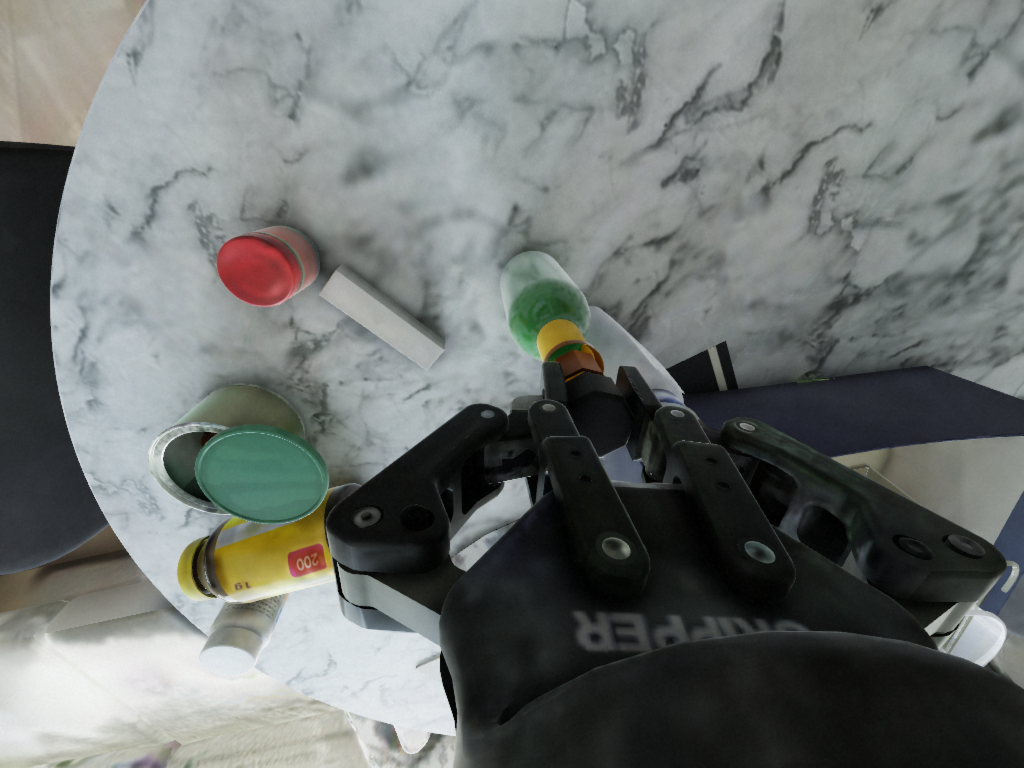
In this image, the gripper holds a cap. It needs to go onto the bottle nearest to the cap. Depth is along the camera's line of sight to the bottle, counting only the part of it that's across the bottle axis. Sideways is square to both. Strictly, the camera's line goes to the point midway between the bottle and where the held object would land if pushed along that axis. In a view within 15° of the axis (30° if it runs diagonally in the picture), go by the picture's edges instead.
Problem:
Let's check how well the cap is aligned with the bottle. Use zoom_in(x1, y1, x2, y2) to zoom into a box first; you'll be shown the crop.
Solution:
zoom_in(540, 340, 650, 450)
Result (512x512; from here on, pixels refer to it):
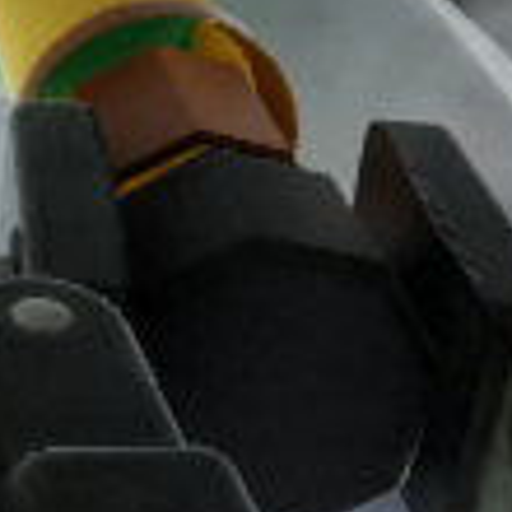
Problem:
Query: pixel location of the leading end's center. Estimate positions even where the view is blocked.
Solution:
(220, 287)
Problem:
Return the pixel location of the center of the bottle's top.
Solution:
(202, 244)
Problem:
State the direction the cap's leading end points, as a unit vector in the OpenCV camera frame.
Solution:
[-0.01, -0.37, 0.93]
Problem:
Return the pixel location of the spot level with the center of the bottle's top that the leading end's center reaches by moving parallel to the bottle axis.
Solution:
(213, 274)
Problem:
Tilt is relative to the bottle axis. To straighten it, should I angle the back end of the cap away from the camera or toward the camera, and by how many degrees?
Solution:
Away from the camera, 7 degrees
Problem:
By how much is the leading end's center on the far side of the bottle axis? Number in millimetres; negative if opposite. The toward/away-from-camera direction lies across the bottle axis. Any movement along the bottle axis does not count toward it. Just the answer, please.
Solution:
3.3
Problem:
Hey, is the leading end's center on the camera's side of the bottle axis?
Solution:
no
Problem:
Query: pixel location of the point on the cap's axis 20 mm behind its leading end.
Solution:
(266, 396)
